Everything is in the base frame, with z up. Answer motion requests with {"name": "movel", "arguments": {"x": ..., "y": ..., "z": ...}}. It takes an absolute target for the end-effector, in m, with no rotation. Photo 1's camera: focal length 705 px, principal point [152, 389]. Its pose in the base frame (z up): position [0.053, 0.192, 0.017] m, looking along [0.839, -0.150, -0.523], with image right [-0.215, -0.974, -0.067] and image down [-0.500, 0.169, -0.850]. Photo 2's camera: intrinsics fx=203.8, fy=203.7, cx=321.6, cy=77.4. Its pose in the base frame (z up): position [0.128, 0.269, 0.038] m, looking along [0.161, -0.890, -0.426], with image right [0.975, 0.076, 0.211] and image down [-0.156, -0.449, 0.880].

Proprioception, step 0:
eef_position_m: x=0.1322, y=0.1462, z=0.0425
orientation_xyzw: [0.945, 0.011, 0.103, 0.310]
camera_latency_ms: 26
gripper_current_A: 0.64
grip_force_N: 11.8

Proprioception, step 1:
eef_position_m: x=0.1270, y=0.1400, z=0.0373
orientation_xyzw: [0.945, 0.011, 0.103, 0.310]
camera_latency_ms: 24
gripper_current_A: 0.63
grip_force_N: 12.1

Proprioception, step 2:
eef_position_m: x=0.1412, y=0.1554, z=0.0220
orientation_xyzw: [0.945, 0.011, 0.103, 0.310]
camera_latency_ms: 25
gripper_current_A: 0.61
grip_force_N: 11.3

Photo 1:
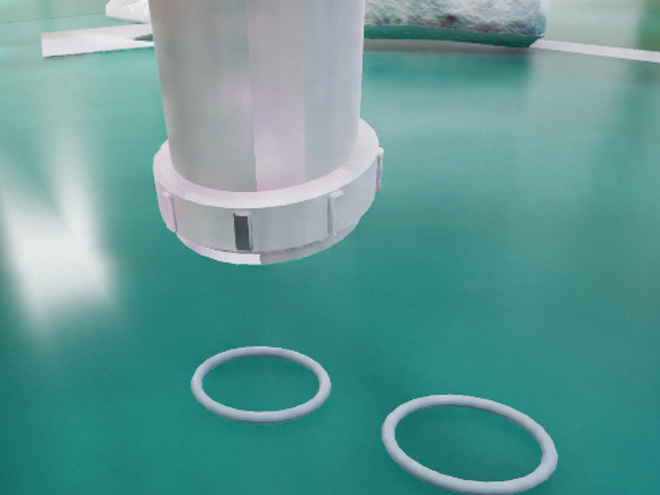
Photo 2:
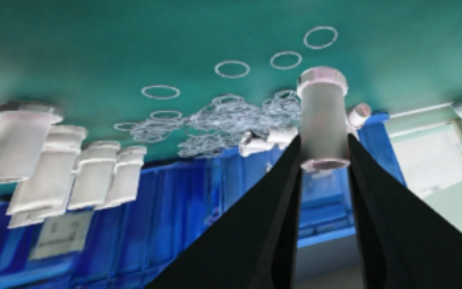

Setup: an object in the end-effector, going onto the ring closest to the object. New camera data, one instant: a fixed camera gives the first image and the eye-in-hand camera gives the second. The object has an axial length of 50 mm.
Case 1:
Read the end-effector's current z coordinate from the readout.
0.0220

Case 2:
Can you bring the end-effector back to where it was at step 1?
{"name": "movel", "arguments": {"x": 0.1270, "y": 0.1400, "z": 0.0373}}
